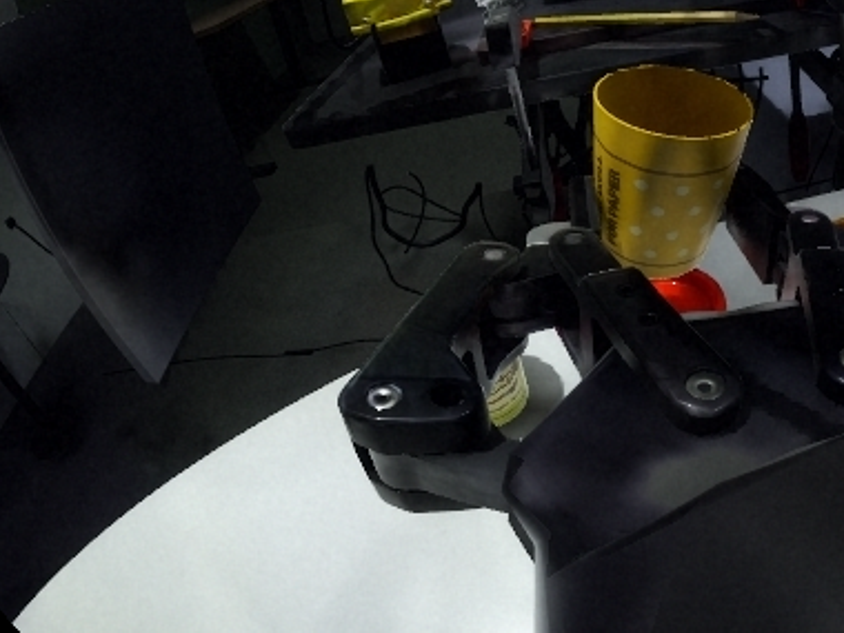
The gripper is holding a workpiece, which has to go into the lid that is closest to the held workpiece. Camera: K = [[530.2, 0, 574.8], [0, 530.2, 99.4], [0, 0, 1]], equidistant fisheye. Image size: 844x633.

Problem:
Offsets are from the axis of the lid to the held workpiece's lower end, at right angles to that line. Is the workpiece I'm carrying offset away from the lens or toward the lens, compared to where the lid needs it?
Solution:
It's offset toward the lens.
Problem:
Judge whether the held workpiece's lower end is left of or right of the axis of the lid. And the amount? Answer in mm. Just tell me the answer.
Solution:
1.0 mm left
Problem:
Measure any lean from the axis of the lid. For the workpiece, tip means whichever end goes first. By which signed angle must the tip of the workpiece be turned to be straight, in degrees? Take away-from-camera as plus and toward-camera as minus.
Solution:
-3°
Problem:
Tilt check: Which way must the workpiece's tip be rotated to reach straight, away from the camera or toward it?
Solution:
The tip must be rotated 3° toward the camera.
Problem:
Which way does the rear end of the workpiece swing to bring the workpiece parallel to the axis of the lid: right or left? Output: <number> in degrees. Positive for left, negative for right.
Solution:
13
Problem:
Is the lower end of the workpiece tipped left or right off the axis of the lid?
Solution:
Left
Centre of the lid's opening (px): [661, 305]
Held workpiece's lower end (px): [651, 243]
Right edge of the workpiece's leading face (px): [704, 244]
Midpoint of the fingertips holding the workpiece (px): [659, 198]
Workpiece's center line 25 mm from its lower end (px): [661, 183]
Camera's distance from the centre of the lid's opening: 21.3 cm
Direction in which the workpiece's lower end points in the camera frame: [-0.05, 0.89, 0.45]
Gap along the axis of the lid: 37.8 mm
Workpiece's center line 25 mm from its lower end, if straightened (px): [643, 182]
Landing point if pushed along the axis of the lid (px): [660, 317]
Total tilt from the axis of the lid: 13°
